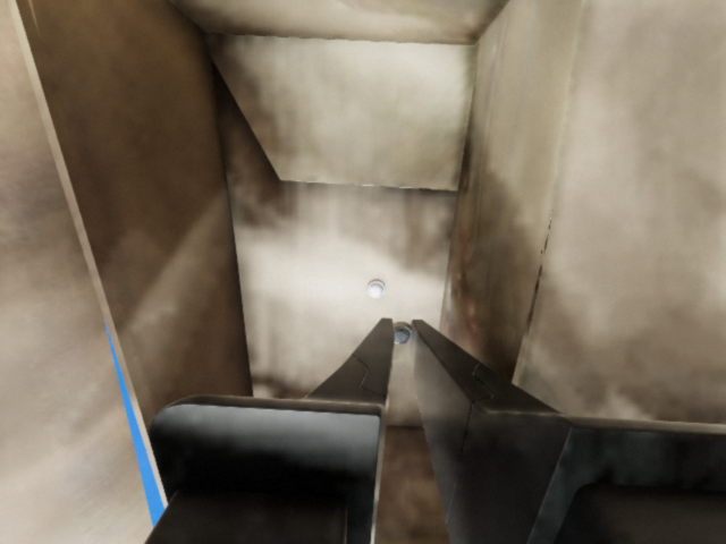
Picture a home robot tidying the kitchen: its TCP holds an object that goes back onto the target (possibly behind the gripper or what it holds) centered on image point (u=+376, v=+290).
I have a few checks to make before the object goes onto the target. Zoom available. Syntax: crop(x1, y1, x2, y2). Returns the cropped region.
crop(310, 230, 430, 350)
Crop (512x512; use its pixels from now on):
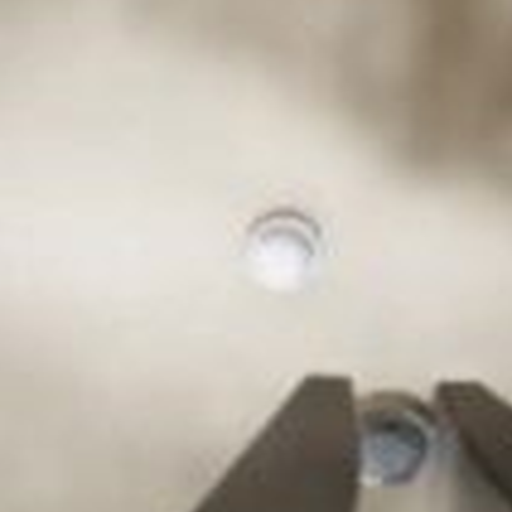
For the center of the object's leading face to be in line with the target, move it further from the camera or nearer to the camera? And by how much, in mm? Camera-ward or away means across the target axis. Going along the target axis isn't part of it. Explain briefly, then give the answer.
Leading end at x=386, y=427, target at x=283, y=255
Gap along the axis ≈ 28.4 mm
Pushed straight on, it lands at x=358, y=295
Its miss has a component of 49.5 px further from the camera
Scale that way ≈ 8.25 px/mm
Offset = 49.5 / 8.25 = 6.0 mm
Answer: Nearer, 6.0 mm
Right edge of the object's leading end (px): x=436, y=422
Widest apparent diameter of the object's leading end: 99 px
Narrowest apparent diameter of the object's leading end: 80 px
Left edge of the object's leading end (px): x=337, y=433
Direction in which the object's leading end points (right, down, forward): [0.04, -0.42, 0.91]
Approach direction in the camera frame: [0.01, -0.33, 0.94]
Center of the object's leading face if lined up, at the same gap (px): x=293, y=380
